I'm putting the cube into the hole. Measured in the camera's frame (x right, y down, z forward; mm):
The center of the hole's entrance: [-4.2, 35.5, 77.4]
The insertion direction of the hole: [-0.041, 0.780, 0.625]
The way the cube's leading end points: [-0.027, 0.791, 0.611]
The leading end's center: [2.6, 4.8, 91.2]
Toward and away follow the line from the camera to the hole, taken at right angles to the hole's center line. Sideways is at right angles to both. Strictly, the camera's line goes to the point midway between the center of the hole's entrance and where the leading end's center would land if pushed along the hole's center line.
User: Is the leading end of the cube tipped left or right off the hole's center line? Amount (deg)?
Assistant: 1 deg right
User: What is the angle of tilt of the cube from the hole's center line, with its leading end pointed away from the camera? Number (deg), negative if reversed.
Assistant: -1
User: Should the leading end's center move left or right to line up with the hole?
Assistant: left
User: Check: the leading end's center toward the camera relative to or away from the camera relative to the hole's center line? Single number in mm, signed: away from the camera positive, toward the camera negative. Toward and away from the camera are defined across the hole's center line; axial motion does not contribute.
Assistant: +30
